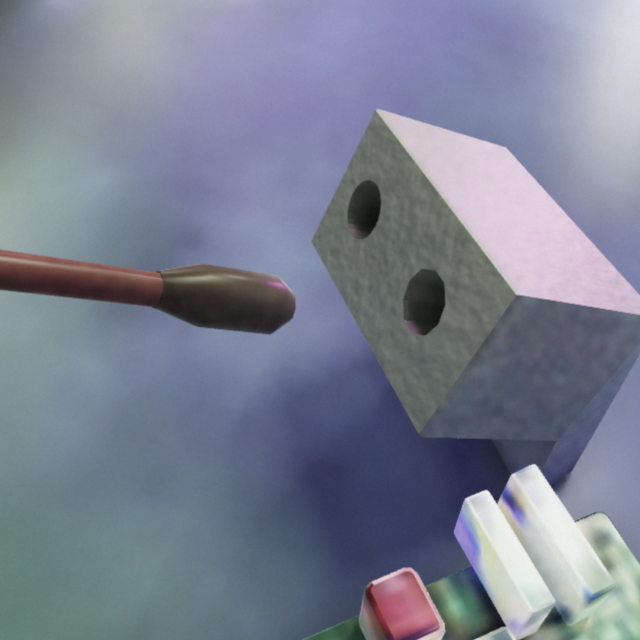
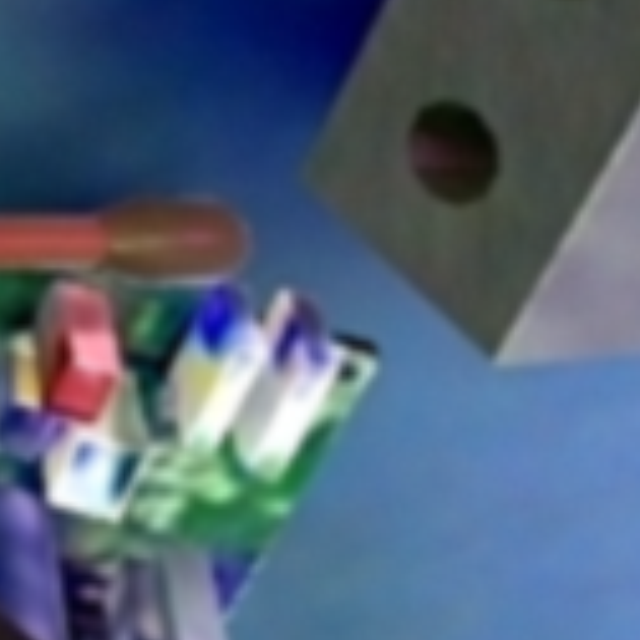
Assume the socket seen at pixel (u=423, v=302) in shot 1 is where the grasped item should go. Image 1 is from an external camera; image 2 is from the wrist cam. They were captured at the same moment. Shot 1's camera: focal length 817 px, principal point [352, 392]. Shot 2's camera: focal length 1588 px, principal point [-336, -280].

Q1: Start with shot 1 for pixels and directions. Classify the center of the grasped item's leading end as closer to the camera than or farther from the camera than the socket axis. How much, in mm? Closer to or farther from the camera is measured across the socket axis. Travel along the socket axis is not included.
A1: closer, 9.4 mm
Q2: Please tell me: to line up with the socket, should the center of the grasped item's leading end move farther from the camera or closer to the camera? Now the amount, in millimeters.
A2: farther, 9.4 mm
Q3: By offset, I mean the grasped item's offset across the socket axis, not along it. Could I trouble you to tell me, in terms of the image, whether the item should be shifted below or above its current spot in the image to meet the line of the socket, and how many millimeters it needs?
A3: Above, 3.7 mm
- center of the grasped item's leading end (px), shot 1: [287, 306]
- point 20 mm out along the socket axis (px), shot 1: [328, 288]
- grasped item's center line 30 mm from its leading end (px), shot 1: [80, 280]
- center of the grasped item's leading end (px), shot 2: [233, 239]
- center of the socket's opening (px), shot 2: [452, 152]
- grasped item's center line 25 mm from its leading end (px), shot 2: [55, 242]
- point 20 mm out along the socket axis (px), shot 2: [333, 151]
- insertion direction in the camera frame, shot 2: [0.89, 0.12, 0.45]
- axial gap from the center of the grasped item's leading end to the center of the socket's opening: 32.4 mm
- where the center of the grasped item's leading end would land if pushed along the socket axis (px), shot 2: [431, 233]
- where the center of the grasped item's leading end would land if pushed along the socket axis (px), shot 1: [454, 327]
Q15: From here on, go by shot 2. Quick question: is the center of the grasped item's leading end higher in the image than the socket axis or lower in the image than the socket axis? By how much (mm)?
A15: lower, 9.2 mm
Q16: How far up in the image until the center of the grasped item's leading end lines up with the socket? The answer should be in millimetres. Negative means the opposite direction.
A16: 9.2
